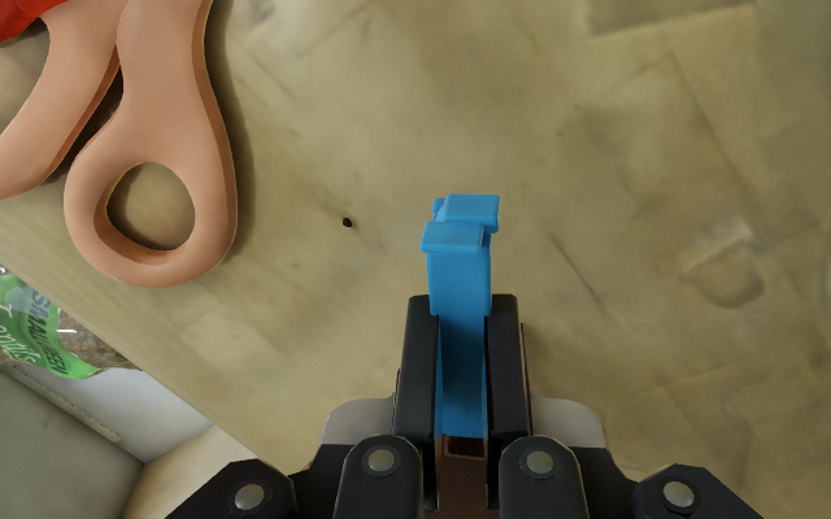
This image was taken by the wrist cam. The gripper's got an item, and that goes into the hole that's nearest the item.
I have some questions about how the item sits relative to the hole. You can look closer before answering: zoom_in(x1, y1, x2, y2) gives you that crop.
zoom_in(360, 290, 580, 510)
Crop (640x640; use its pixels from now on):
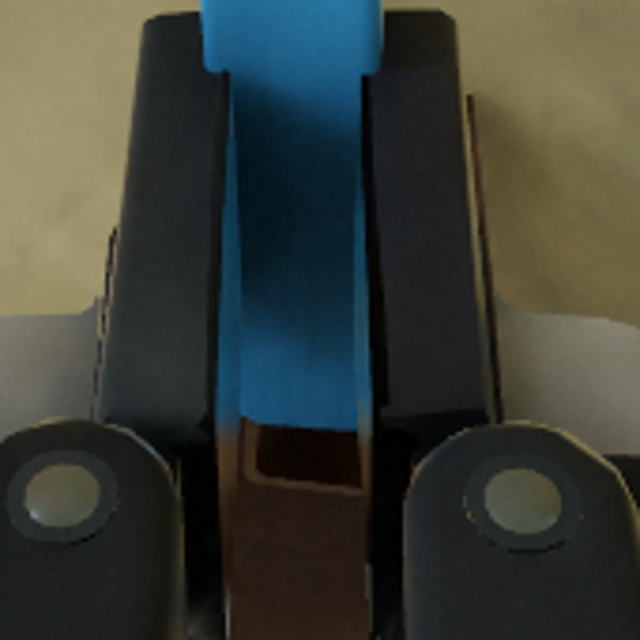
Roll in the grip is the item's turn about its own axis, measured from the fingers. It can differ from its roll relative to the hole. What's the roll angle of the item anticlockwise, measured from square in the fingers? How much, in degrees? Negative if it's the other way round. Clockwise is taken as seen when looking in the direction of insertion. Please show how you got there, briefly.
Across its leading end, its midline runs from (241, 382) to (384, 393)
Square in the fingers, that would run from (240, 387) to (384, 388)
So it's rolled about 5° clockwise
Final answer: -5
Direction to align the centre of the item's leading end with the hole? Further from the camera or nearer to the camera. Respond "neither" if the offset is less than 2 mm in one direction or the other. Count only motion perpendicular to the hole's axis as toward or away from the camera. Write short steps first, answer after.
Leading end at (312, 388), hole at (332, 436)
Gap along the axis ≈ 8.0 mm
Pushed straight in, it lands at (296, 451)
Its miss has a component of 24.2 px nearer to the camera
Scale that way ≈ 9.67 px/mm
Offset = 24.2 / 9.67 = 2.5 mm
Final answer: Further
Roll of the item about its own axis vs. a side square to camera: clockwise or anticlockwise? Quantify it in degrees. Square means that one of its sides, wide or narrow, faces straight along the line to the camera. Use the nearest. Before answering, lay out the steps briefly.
Across its leading end, its midline runs from (241, 382) to (384, 393)
Square to the camera, that would run from (240, 389) to (384, 386)
So it's rolled about 8° clockwise
Final answer: 8° clockwise
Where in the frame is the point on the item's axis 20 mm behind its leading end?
(304, 205)
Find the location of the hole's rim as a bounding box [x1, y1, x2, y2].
[256, 385, 409, 492]
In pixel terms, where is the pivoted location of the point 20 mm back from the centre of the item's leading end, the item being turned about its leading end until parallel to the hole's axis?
(355, 209)
